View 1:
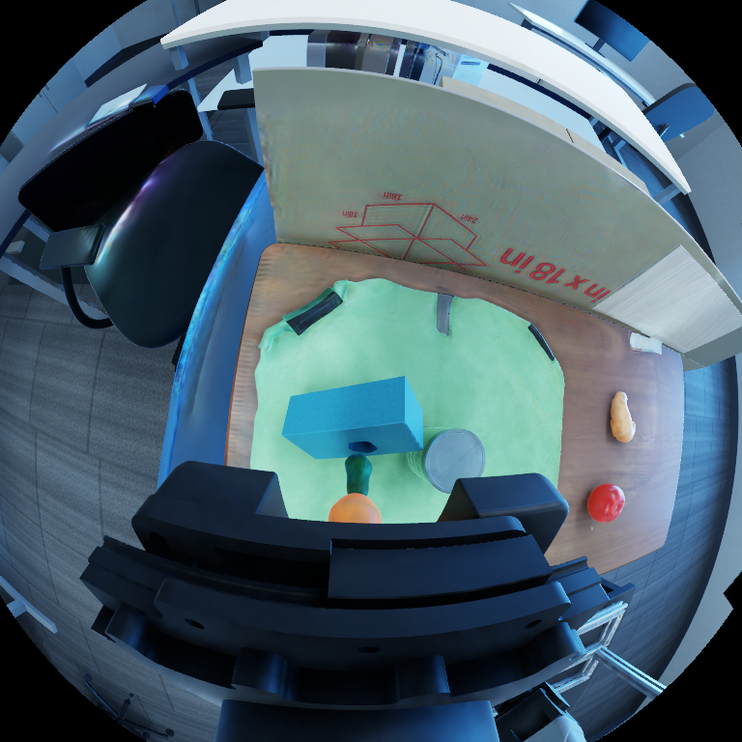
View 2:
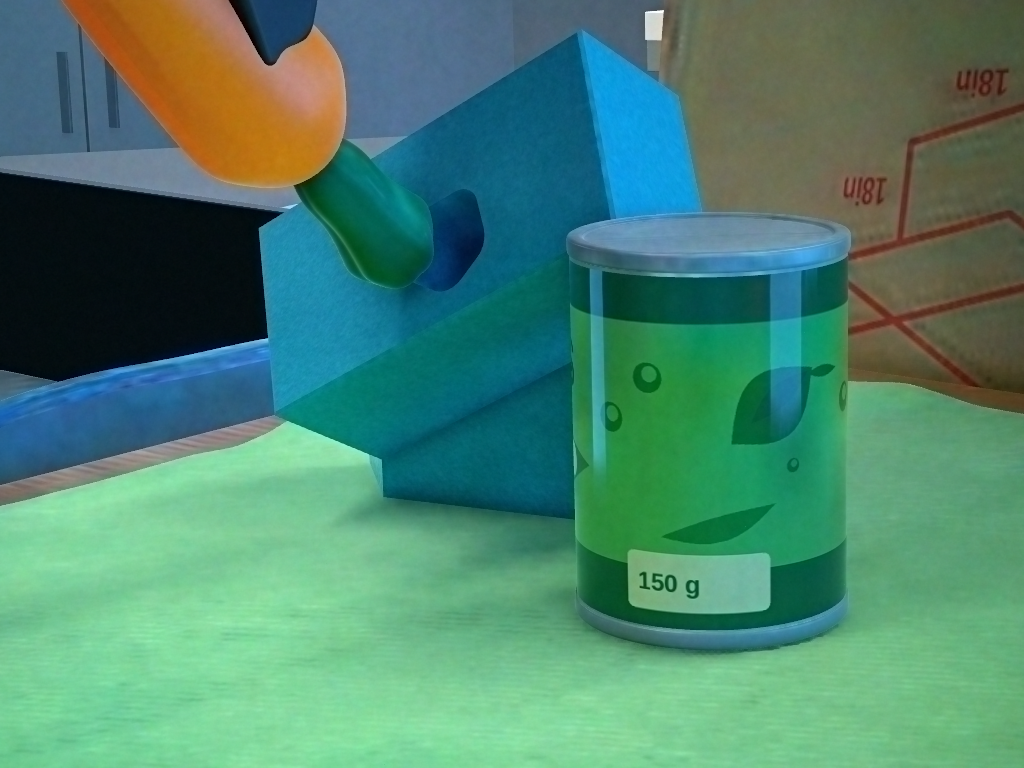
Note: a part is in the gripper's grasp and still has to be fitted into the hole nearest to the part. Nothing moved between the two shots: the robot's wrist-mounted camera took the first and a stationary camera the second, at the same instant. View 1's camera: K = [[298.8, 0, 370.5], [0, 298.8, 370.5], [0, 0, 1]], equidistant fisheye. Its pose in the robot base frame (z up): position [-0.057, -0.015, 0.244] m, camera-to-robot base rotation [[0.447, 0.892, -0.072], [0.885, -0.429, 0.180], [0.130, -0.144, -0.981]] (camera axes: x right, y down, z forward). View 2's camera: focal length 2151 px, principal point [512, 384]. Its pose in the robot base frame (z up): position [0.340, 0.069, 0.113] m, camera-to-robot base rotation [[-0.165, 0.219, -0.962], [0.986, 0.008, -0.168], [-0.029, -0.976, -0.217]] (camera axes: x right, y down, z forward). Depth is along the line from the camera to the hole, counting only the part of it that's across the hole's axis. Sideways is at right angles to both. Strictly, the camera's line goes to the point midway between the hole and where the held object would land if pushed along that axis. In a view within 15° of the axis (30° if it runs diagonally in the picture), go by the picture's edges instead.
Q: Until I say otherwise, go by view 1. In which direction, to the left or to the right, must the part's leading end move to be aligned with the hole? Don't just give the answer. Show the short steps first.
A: Leading end at [358, 457], hole at [362, 447]
Gap along the axis ≈ 4.7 mm
Pushed straight in, it lands at [359, 450]
Its miss has a component of 3.1 px to the left
Scale that way ≈ 1.57 px/mm
Offset = 3.1 / 1.57 = 2.0 mm
So: Right
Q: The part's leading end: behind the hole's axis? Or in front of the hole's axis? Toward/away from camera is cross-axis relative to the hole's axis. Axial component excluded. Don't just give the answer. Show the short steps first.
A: View 1: leading end at [358, 457], hole at [362, 447]
View 2: leading end at [411, 265], hole at [445, 240]
Let g be the gap along the axis, d the offset away from view 1's camera, and s the offset to the right in view 1
s ≈ -2.0 mm
In view 1 it looks 6.8 mm out along the axis: 0.92 g + 0.38 d = 6.8
In view 2 it looks 6.7 mm across the axis (down is positive): 0.93 d - 0.36 s = 6.7
Solving: g = 4.7 mm, d = 6.4 mm
So: Behind
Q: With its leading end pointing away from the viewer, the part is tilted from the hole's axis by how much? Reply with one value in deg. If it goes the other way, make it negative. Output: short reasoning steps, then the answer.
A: If it were straight, the part would be seen about 70° from end-on
It's seen about 52° from end-on
Its tail end leans 70 - 52 = 18° toward the viewer, so its leading end points away from the viewer
So: 18
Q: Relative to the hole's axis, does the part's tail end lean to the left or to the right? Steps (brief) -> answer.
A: Leading end at [358, 457]
30 mm back along its center line: [356, 497]
If it were straight, that would be at [354, 502]
The difference has a component of 1.4 px to the right
At about 1.7 px/mm, that's 1.4 / 1.7 = 0.8 mm
Its tail end leans asin(0.8 / 30) = 2° that way, so its leading end points to the left
So: Right
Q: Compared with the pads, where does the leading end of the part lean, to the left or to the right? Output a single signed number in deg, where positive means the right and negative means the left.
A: 2
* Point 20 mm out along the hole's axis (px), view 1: [360, 477]
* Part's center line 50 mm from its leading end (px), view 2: [242, 73]
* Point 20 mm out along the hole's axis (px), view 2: [368, 199]
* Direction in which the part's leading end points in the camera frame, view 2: [0.51, 0.58, 0.63]
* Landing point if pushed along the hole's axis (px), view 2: [429, 274]
